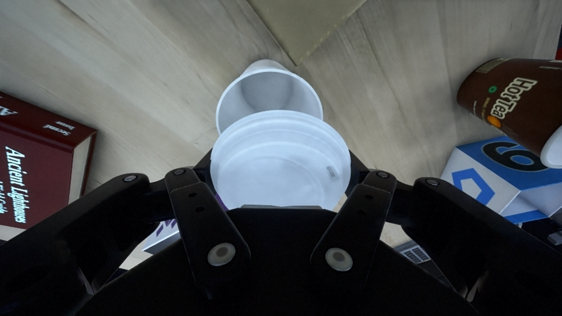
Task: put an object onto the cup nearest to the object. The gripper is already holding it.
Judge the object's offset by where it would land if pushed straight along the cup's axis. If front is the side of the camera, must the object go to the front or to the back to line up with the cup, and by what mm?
To the front, 14 mm.

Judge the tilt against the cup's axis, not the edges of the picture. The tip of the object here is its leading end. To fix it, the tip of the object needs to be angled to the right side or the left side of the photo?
It needs to be angled to the left side.

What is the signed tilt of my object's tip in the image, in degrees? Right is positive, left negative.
6°

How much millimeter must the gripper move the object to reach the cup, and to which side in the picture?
2 mm to the left
